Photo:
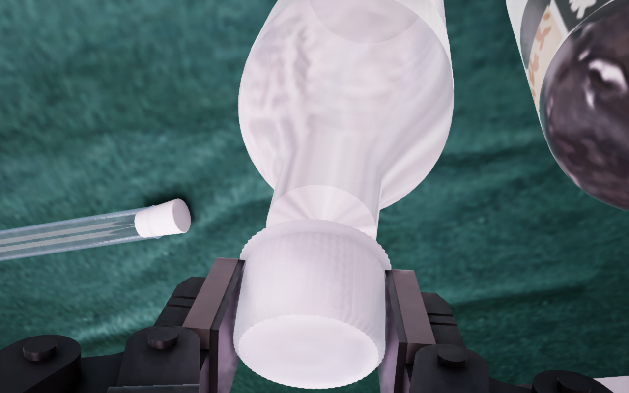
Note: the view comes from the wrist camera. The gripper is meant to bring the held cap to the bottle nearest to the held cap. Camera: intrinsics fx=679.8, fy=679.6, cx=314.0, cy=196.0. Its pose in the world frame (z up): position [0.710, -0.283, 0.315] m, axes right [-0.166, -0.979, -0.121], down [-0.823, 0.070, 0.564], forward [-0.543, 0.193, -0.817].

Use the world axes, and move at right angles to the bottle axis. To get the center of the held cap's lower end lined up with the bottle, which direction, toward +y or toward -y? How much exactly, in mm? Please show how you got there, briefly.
Move to the right ≈ -0.2 mm, along [-0.30, -0.95, 0.00]
Move away from the viewer ≈ -4.6 mm, along [-0.95, 0.30, 0.00]
y: -0.2 × -0.95 + -4.6 × 0.3 = -1.2 mm
=> -y, 1.2 mm

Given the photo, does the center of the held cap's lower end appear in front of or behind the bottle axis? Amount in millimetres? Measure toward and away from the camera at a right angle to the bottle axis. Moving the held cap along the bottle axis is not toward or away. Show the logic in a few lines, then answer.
Leading end at (315, 269), bottle at (320, 232)
Gap along the axis ≈ 8.0 mm
Pushed straight on, it lands at (319, 247)
Its miss has a component of 15.4 px away from the viewer
Scale that way ≈ 3.31 px/mm
Offset = 15.4 / 3.31 = 4.7 mm
=> behind, 4.7 mm

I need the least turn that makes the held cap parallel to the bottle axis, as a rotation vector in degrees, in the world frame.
[-1, 12, 0]

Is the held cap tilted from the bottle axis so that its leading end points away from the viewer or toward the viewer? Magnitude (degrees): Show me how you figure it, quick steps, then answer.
Leading end at (315, 269)
20 mm back along its center line: (308, 345)
If it were straight, that would be at (303, 333)
The difference has a component of 13.0 px away from the viewer
At about 3.38 px/mm, that's 13.0 / 3.38 = 3.8 mm
Its rear end leans asin(3.8 / 20) = 11° that way, so its leading end points toward the viewer
=> toward, 11 deg

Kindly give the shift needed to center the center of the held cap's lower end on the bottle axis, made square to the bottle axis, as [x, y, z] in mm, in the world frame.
[4.5, -1.2, 0.0]
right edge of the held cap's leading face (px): (390, 278)
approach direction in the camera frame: [0.12, -0.56, 0.82]
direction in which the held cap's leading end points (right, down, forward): [0.07, -0.72, 0.69]
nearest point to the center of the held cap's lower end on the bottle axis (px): (316, 253)
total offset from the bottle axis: 4.6 mm
